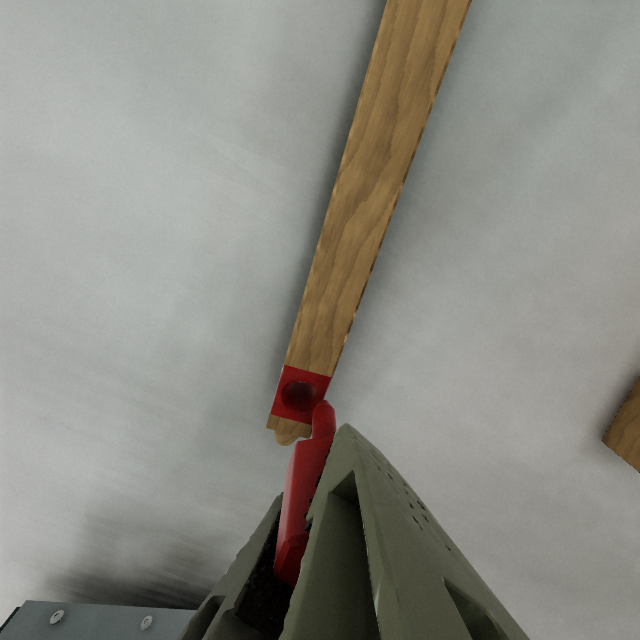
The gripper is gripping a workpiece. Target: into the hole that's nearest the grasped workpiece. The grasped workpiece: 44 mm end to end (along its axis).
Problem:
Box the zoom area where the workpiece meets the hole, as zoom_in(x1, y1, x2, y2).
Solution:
zoom_in(260, 350, 390, 480)
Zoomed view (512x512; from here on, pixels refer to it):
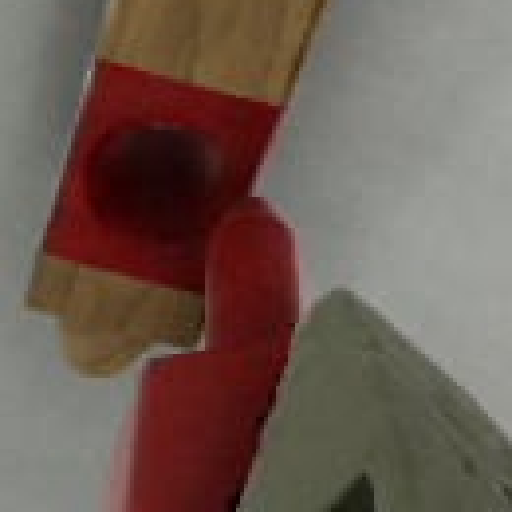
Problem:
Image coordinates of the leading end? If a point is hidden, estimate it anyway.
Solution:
[251, 209]
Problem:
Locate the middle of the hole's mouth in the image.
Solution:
[157, 183]
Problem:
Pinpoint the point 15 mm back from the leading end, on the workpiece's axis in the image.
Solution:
[253, 350]
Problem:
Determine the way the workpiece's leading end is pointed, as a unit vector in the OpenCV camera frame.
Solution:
[0.00, -0.35, 0.94]
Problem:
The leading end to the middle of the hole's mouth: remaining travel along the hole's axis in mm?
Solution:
0.5 mm
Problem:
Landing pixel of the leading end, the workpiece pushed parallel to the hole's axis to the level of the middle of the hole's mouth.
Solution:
[251, 206]
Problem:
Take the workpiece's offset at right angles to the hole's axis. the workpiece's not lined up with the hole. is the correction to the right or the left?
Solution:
to the left
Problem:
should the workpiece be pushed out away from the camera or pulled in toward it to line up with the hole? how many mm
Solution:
pulled in toward the camera, 1.4 mm
